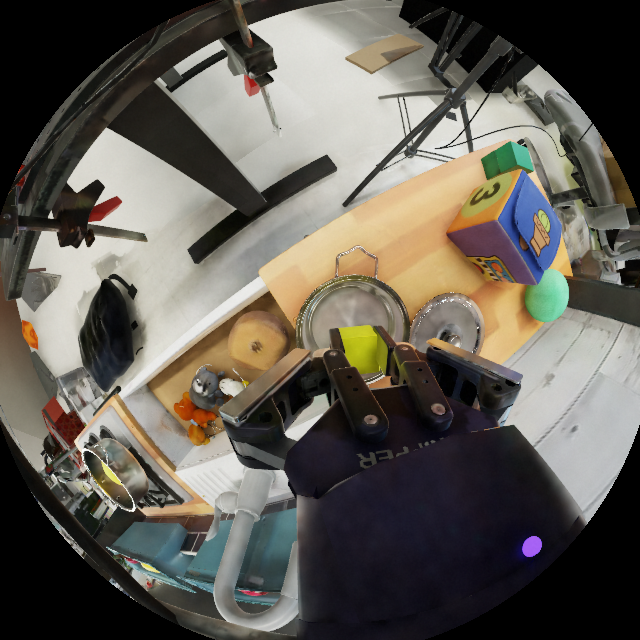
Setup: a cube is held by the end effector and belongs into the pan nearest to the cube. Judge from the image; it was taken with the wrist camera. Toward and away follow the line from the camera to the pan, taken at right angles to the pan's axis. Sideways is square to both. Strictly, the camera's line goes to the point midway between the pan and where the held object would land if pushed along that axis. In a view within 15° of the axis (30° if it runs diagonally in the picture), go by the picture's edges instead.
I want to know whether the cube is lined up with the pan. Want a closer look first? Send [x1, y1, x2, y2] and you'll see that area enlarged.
[260, 240, 470, 450]
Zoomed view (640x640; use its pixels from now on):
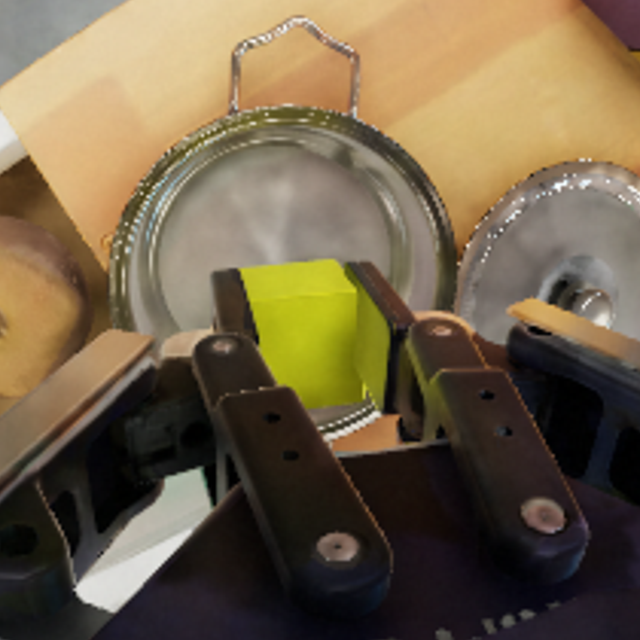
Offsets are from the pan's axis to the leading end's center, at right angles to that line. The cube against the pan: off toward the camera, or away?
away
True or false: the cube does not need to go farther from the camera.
True
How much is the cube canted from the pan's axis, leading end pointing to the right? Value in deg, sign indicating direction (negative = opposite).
-1.0
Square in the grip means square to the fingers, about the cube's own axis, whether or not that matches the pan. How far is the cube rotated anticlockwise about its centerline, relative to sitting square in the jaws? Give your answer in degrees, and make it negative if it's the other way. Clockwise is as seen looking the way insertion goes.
2.2
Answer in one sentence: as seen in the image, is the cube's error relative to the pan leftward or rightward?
Its error is leftward.
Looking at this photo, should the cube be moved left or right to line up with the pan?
It should be moved right.
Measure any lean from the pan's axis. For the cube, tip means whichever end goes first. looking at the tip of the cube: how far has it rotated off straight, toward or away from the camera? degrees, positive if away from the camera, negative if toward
-4.5°
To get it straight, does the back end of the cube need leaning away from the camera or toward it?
Toward the camera
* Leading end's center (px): (284, 315)
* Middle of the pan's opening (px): (288, 287)
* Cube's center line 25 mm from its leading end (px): (302, 352)
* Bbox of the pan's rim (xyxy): [114, 111, 451, 443]
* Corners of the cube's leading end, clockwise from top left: (225, 268), (336, 257), (338, 358), (233, 370)
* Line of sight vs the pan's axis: 16.4°
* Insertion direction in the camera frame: [0.02, -0.19, 0.98]
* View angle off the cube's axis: 22.7°
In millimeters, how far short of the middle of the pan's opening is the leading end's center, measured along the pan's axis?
Hard to tell at this size: roughly 0 to 16 mm. A closer look would help.
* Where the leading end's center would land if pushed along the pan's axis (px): (279, 305)
